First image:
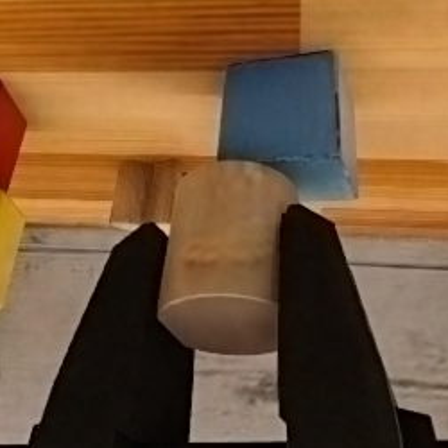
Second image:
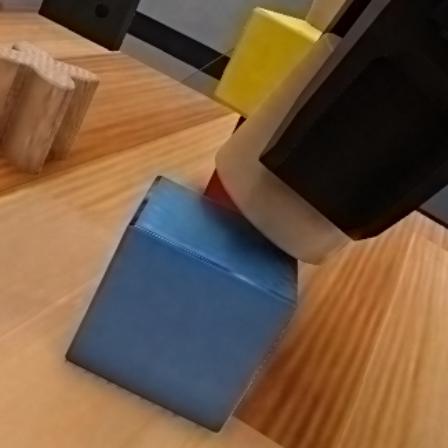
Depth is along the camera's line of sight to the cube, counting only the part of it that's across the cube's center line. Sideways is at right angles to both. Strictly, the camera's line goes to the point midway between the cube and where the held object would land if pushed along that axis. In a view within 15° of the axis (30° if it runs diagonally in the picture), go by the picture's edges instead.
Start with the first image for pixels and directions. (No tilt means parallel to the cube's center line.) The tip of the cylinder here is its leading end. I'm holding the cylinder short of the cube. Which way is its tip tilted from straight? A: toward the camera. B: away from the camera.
B

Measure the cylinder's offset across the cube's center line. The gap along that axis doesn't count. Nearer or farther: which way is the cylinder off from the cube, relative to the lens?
Nearer

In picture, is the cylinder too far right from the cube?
No
